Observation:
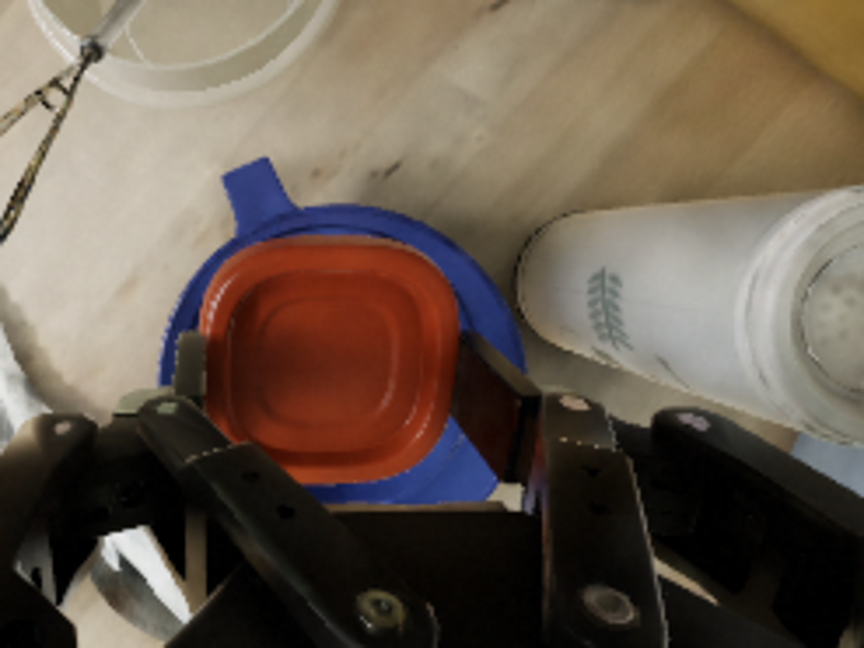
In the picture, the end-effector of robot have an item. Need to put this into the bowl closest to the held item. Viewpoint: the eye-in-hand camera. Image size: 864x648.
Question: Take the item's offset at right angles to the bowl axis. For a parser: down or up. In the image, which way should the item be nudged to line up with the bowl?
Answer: down
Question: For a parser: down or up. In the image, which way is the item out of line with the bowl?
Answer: up
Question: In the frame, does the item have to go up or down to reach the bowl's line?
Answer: It has to go down in the frame.
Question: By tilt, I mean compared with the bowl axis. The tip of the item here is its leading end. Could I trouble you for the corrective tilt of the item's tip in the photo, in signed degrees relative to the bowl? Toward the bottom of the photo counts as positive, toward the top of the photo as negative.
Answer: +12°
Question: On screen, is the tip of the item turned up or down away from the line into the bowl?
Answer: up
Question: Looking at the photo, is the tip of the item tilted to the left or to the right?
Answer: To the left.
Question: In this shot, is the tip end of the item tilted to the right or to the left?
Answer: It's tilted to the left.
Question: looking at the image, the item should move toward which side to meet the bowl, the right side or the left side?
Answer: the right side
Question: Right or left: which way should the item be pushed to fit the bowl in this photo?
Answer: It should be pushed to the right.
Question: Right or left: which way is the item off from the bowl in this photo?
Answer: It's off to the left.
